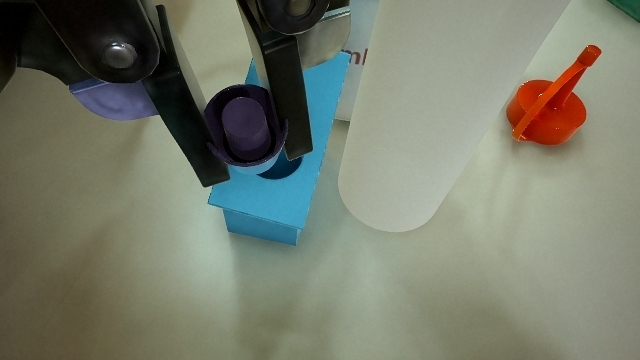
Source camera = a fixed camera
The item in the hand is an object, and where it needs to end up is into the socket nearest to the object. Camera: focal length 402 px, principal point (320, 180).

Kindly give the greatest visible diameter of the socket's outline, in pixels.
63
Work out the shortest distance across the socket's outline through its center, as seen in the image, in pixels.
61
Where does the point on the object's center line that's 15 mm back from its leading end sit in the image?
(247, 133)
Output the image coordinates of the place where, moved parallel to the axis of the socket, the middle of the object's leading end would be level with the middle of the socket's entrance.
(256, 162)
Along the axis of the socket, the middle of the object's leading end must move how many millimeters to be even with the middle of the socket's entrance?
Unclear from nearly end-on: roughly 22 to 37 mm. A look from the side would help.
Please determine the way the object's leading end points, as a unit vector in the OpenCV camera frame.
[-0.10, 0.14, 0.98]
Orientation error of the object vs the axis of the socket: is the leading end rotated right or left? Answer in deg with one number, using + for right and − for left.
0
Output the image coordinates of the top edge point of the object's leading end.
(252, 119)
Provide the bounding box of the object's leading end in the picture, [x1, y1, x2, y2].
[223, 119, 280, 175]
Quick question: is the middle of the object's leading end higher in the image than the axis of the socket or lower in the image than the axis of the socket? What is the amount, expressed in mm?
5.0 mm lower
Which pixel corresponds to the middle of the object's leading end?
(251, 147)
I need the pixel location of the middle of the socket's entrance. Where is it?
(273, 148)
